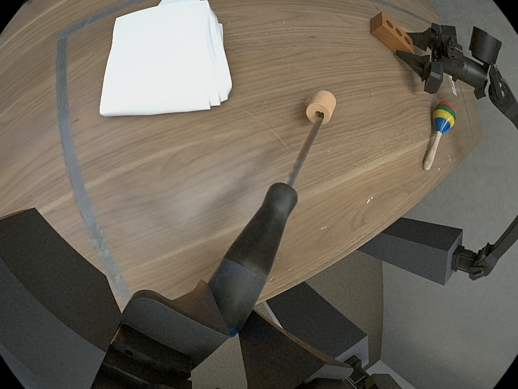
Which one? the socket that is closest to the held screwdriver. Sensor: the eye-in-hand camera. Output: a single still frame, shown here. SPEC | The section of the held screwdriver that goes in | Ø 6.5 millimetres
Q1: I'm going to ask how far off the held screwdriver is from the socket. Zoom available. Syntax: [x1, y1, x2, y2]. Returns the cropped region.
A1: [270, 60, 370, 160]
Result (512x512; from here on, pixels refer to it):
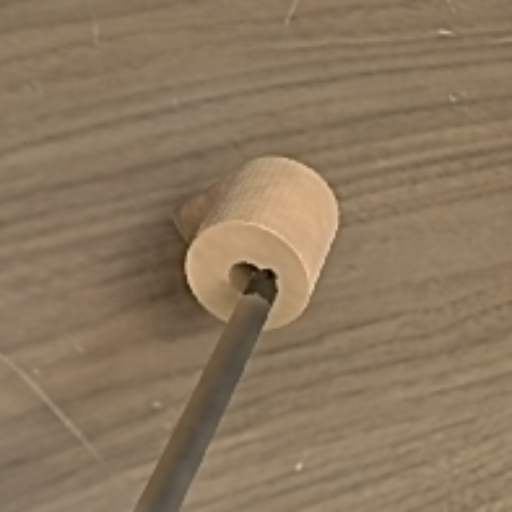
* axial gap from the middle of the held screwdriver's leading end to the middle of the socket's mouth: 1 mm
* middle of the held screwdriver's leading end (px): (270, 272)
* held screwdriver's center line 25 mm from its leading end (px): (239, 338)

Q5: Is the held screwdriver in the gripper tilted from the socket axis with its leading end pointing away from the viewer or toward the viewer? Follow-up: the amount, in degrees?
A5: 0°
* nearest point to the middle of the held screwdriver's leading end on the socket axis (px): (245, 280)

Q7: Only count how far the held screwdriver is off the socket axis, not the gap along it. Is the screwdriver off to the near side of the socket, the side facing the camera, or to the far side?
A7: near

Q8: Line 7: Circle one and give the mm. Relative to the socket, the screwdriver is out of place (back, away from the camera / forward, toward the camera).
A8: Forward, toward the camera, 5 mm
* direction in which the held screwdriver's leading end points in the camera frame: [0.44, -0.77, 0.46]

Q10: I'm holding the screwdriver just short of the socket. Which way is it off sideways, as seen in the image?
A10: Right.

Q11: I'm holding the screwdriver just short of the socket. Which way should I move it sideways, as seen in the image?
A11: Left.
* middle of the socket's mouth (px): (246, 278)
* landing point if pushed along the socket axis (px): (271, 270)
